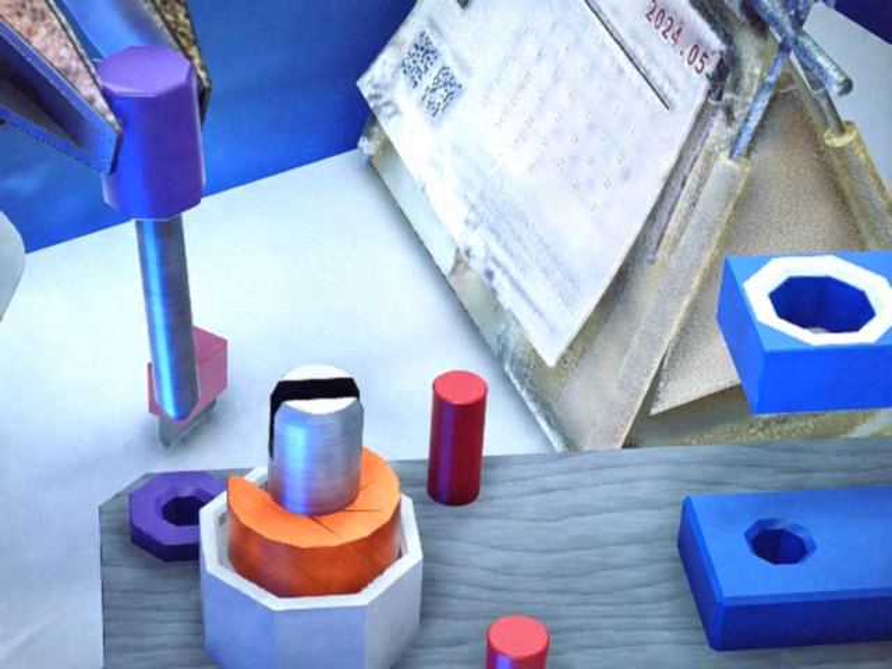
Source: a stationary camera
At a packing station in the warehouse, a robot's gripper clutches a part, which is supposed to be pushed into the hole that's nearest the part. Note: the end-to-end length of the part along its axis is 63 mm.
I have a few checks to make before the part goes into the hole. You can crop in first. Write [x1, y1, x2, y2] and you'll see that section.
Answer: [0, 309, 360, 669]
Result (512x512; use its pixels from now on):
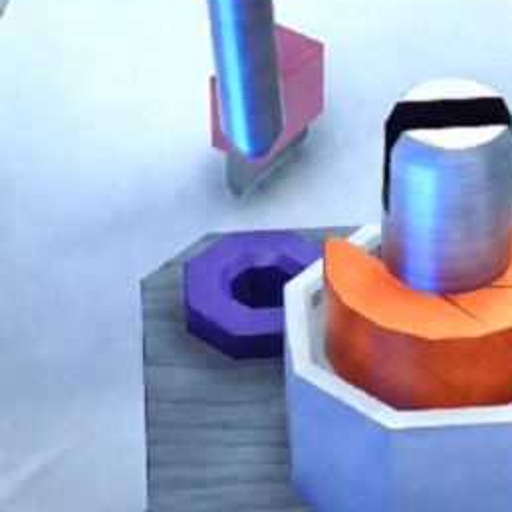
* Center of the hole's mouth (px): (263,279)
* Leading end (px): (256,148)
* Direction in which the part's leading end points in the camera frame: [0.02, 0.79, 0.61]
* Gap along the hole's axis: 21 mm
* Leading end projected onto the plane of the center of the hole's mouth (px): (259,293)
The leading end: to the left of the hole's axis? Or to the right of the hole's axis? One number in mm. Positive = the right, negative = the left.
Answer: -1
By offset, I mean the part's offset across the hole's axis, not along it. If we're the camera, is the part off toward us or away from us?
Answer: toward us
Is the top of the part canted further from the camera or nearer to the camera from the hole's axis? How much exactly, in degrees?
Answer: Nearer, 1.1°
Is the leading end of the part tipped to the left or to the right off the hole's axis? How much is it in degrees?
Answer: Right, 3.8°
